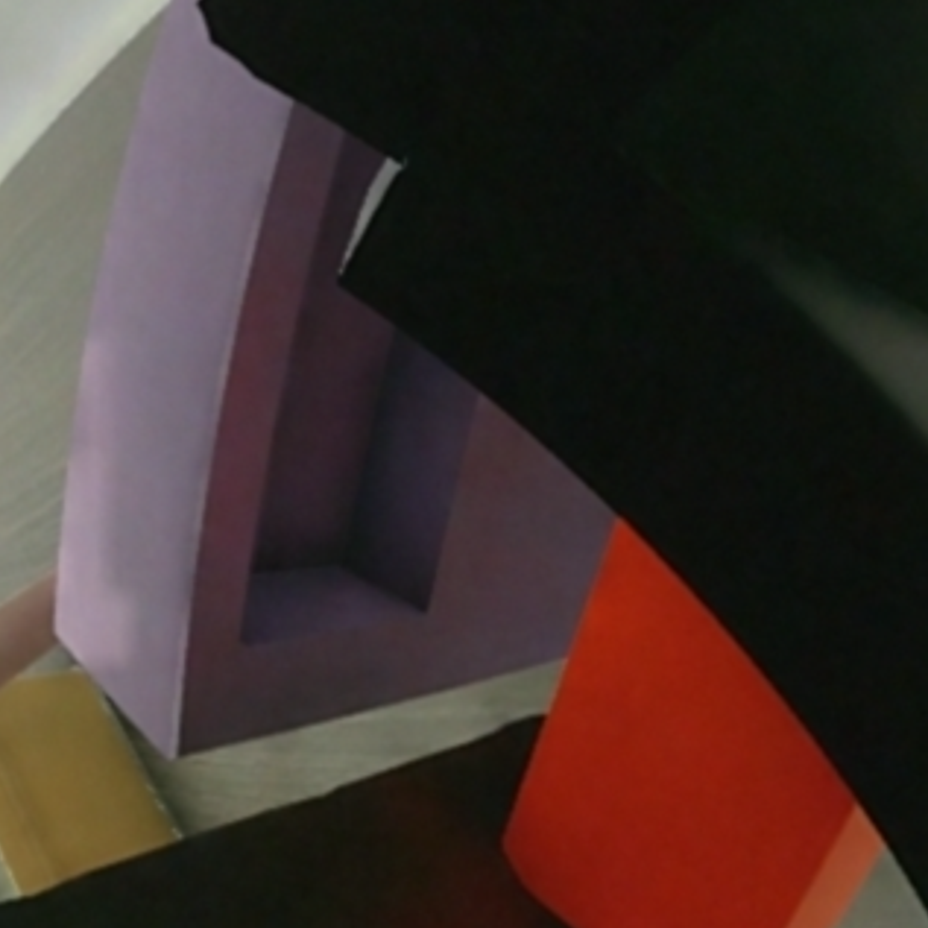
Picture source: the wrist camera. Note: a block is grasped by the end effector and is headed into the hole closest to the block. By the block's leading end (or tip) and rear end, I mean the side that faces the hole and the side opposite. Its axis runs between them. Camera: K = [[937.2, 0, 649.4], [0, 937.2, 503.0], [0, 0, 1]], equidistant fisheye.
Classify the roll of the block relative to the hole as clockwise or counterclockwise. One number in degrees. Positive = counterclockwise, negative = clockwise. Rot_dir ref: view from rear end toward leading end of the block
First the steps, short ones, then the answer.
Across its leading end, its midline runs from [574, 824] to [760, 348]
Matched to the hole, that would run from [571, 825] to [762, 348]
So it's rolled about 1° counterclockwise
So: 1
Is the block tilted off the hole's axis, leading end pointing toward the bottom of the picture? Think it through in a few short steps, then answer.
Leading end at [659, 610]
10 mm back along its center line: [749, 666]
If it were straight, that would be at [754, 656]
The difference has a component of 11.9 px toward the bottom of the picture
At about 11.75 px/mm, that's 11.9 / 11.75 = 1.0 mm
Its rear end leans asin(1.0 / 10) = 6° that way, so its leading end points toward the top of the picture
So: No
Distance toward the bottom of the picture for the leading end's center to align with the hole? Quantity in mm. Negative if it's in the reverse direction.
-8.1
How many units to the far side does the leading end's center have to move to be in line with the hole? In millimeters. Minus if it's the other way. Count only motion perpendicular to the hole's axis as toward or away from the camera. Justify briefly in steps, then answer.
Leading end at [659, 610], hole at [389, 391]
Gap along the axis ≈ 29.9 mm
Pushed straight in, it lands at [430, 499]
Its miss has a component of 81.3 px to the far side
Scale that way ≈ 6.75 px/mm
Offset = 81.3 / 6.75 = 12.0 mm
So: -12.0
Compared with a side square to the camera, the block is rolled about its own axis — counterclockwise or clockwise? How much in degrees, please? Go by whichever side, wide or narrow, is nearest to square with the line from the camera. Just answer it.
24° counterclockwise
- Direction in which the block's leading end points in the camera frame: [-0.76, -0.43, 0.49]
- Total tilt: 6°
